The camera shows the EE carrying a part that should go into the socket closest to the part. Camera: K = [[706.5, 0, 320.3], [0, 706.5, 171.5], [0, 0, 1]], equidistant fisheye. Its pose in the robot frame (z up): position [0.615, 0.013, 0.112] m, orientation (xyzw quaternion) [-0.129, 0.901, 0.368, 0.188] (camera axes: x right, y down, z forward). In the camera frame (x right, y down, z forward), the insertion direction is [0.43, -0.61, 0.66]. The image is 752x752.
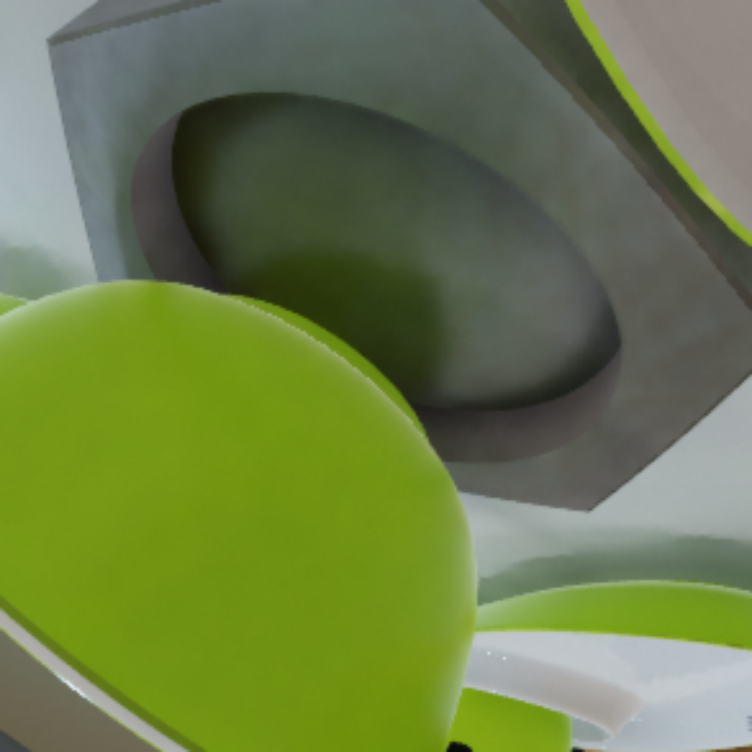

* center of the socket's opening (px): (352, 319)
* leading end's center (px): (291, 414)
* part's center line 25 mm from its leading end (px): (219, 509)
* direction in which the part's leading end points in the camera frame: [0.49, -0.50, 0.71]
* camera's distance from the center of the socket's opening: 11.7 cm
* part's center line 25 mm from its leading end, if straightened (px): (229, 520)
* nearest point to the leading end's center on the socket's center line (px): (334, 350)

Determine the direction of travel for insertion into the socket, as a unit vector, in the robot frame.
[0.00, 0.00, -1.00]

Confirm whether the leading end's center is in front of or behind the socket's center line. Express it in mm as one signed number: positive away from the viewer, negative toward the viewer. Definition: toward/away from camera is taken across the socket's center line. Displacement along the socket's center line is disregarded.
31

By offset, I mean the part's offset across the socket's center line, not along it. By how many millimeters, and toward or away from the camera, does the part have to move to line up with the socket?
31 mm toward the camera.

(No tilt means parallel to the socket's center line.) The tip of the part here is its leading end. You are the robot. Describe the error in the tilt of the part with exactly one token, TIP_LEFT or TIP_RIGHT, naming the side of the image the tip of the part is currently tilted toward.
TIP_RIGHT

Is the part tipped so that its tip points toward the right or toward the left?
Its tip points toward the right.

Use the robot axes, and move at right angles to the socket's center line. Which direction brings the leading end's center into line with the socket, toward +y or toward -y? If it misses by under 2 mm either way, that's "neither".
-y

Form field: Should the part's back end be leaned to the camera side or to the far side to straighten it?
The back end should be leaned 6° to the far side.

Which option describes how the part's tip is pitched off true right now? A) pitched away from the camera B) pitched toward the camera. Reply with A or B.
A

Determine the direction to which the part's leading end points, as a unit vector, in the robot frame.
[-0.09, 0.12, -0.99]
